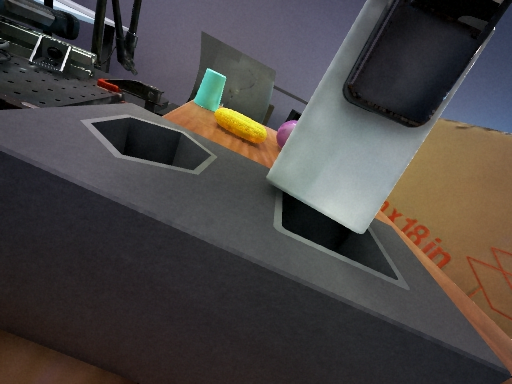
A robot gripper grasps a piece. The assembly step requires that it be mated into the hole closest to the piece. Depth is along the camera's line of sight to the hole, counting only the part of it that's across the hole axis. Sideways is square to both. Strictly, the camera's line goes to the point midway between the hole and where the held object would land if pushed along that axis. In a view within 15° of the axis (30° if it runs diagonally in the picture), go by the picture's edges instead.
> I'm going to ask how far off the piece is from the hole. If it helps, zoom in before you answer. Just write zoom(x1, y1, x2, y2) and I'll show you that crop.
zoom(200, 90, 440, 330)
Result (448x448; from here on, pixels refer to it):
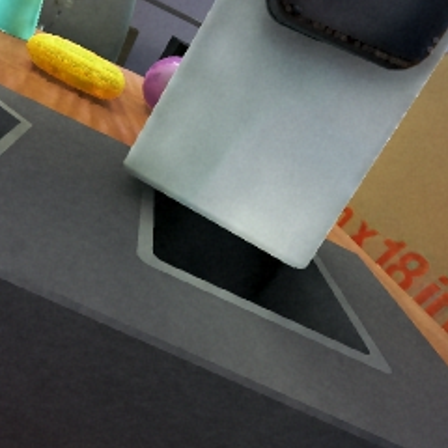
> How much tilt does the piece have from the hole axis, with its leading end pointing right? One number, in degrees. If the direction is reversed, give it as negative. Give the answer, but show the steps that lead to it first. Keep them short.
Leading end at (218, 193)
20 mm back along its center line: (272, 105)
If it were straight, that would be at (274, 106)
The difference has a component of 2.2 px left
At about 5.52 px/mm, that's 2.2 / 5.52 = 0.4 mm
Its back end leans asin(0.4 / 20) = 1° that way, so its leading end points right
Final answer: 1
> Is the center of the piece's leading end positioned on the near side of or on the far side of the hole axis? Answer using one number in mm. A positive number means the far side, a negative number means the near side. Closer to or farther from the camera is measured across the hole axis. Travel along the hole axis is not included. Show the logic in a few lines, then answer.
Leading end at (218, 193), hole at (242, 244)
Gap along the axis ≈ 2.4 mm
Pushed straight in, it lands at (212, 203)
Its miss has a component of 19.0 px to the far side
Scale that way ≈ 1.73 px/mm
Offset = 19.0 / 1.73 = 11.0 mm
Final answer: 11.0
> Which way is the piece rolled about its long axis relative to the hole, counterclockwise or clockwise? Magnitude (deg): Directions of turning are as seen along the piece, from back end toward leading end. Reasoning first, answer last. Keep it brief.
Across its leading end, its midline runs from (145, 153) to (297, 238)
Matched to the hole, that would run from (141, 158) to (293, 228)
So it's rolled about 16° clockwise
Final answer: 16° clockwise
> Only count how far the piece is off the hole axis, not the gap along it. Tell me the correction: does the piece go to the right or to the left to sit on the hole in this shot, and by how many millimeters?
To the right, 8.9 millimeters
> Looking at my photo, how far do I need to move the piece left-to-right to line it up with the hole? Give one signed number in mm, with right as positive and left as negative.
+8.9 mm
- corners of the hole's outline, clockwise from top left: (154, 168), (299, 237), (374, 358), (152, 257)
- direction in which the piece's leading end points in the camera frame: [-0.40, 0.83, 0.39]
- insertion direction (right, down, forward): [-0.41, 0.82, 0.40]
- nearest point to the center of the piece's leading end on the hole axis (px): (250, 234)
